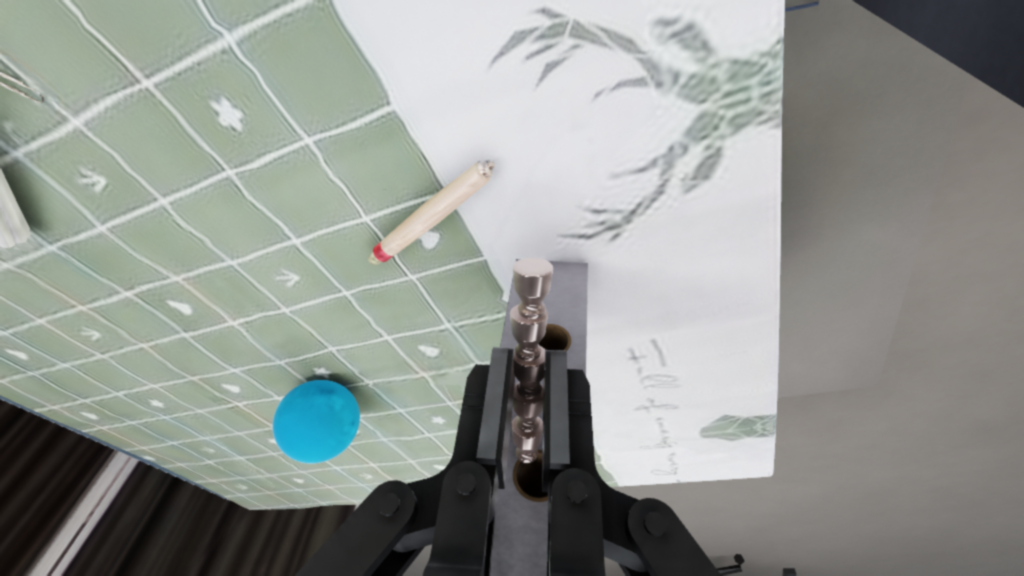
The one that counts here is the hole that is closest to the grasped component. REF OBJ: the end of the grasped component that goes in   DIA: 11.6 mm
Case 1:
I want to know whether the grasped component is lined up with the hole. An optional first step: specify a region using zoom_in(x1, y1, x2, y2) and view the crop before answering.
zoom_in(430, 370, 590, 530)
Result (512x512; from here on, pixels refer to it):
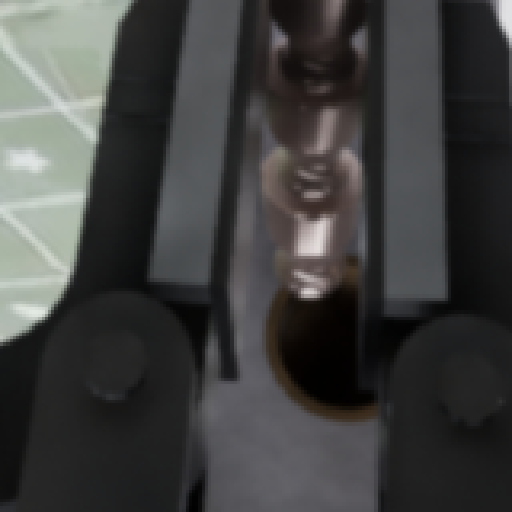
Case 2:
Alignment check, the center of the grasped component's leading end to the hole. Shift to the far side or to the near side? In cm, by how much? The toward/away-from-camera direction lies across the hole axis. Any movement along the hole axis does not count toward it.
0.41 cm to the near side
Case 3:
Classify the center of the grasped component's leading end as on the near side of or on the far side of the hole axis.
Far side
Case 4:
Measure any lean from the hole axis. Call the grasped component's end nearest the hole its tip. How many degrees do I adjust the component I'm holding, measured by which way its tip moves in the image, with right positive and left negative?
2°
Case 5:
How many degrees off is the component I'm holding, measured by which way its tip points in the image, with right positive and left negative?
-2°
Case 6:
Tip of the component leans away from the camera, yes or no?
No
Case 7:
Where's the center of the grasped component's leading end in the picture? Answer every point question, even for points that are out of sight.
(309, 271)
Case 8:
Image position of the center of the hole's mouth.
(347, 335)
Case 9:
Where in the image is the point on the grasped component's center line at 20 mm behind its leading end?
(312, 148)
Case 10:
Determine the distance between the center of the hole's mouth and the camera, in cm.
18.6 cm
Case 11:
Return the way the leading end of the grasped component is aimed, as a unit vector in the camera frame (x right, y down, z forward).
[0.00, 0.87, 0.50]
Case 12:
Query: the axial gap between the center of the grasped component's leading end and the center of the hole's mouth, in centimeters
0.86
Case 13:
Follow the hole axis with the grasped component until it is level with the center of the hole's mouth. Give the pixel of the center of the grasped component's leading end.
(311, 301)
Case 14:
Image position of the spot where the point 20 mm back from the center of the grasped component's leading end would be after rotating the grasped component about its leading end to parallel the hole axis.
(306, 193)
